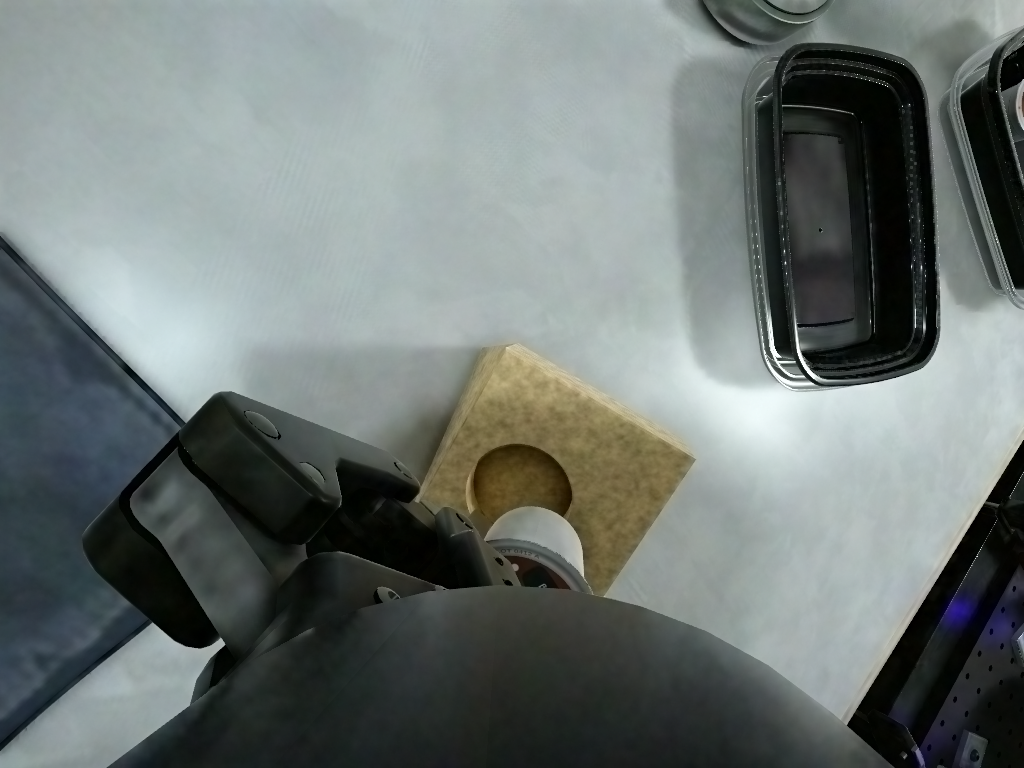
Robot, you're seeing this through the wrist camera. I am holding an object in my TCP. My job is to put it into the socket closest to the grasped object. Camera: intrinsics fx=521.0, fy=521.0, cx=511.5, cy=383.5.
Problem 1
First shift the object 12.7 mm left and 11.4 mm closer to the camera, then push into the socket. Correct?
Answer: Yes. It's already straight, so go ahead.
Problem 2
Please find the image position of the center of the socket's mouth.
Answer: (518, 496)
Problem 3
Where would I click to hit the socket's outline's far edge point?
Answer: (502, 544)
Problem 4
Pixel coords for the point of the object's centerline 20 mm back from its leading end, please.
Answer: (526, 578)
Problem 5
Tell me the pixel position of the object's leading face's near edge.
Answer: (548, 508)
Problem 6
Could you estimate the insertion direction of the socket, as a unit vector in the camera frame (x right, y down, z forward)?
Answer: [0.15, -0.13, 0.98]
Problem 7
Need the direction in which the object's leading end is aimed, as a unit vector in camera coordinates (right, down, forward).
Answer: [0.17, -0.14, 0.97]
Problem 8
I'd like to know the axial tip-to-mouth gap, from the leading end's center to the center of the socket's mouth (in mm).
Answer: 19.1 mm
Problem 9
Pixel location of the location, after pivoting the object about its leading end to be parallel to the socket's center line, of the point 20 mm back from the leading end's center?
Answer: (527, 577)
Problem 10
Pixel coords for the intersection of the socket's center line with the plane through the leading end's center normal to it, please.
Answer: (511, 513)
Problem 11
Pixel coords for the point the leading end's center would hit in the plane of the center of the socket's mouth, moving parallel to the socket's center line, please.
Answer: (539, 531)
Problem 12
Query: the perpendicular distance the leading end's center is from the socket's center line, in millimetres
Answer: 17.1 mm
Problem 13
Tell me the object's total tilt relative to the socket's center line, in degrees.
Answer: 1°
